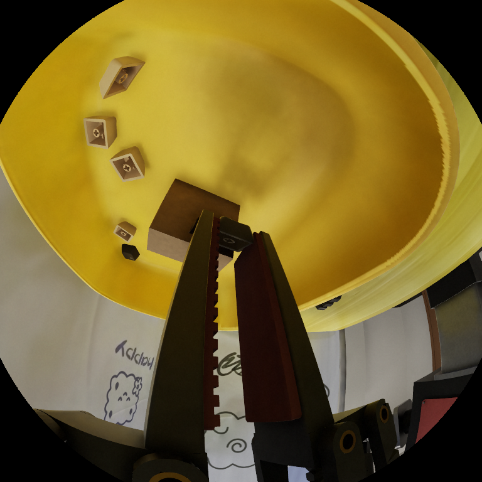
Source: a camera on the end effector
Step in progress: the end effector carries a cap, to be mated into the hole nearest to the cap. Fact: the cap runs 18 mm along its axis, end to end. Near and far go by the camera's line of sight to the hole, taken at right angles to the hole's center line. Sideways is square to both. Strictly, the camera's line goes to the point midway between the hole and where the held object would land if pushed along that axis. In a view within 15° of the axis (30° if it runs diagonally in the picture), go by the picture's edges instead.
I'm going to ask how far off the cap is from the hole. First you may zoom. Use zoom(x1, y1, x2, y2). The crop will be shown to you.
zoom(180, 190, 280, 290)
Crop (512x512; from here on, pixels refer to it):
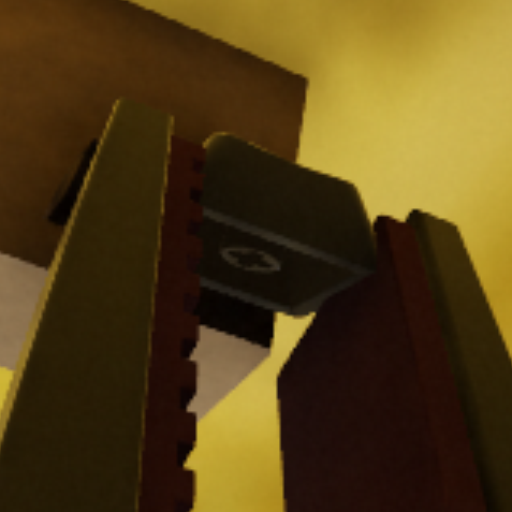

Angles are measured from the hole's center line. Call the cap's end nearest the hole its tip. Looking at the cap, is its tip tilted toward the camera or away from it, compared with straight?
away

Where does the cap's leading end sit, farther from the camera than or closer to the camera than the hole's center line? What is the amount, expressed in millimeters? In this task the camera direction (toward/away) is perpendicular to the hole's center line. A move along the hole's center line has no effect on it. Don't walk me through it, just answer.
closer, 1.0 mm

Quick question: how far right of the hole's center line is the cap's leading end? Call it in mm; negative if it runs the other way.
8.3

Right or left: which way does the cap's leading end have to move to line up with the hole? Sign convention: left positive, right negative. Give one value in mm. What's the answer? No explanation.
8.3
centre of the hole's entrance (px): (149, 208)
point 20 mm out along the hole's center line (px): (230, 84)
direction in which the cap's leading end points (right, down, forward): [-0.40, 0.22, 0.89]
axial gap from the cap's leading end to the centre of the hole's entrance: 3.8 mm
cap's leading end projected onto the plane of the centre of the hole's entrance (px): (212, 263)
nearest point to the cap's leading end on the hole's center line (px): (162, 187)
